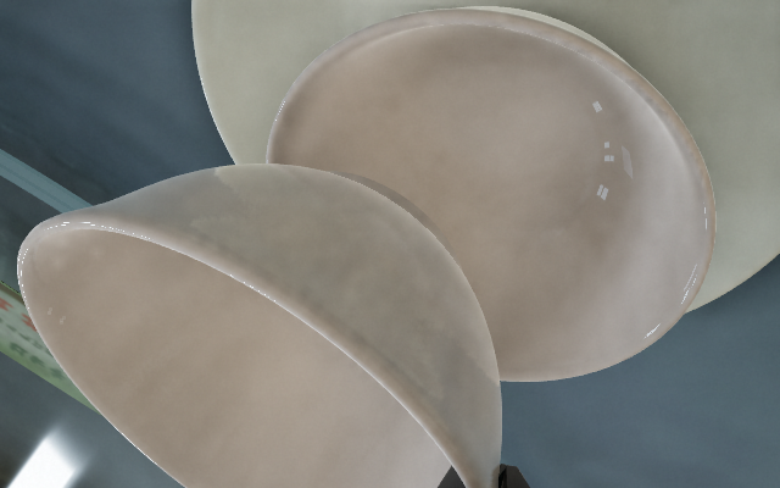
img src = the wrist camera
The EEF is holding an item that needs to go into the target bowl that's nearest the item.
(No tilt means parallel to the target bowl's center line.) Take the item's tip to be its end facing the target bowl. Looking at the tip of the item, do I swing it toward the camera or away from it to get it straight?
Away
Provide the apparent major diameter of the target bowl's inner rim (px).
437 px
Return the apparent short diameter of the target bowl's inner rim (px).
337 px
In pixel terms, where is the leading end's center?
(370, 254)
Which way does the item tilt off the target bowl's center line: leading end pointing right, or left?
Right
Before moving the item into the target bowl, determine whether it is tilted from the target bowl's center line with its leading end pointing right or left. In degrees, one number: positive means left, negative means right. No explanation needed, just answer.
-9
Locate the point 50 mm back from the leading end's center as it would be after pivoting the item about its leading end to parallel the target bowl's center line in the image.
(290, 414)
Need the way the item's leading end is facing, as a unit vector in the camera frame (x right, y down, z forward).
[0.47, -0.65, 0.60]
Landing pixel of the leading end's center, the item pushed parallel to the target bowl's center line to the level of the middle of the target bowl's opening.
(388, 218)
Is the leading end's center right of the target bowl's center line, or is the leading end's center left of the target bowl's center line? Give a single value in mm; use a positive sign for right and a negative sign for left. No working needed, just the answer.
-20.5
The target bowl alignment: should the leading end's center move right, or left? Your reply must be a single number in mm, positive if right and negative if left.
20.5
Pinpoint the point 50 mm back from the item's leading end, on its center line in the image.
(252, 414)
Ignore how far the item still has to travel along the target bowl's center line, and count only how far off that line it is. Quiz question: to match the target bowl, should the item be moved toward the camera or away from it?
Toward it
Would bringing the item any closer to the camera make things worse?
No
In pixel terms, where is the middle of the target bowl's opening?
(473, 227)
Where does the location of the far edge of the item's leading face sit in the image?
(353, 308)
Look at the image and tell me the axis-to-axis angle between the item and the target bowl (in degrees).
12°
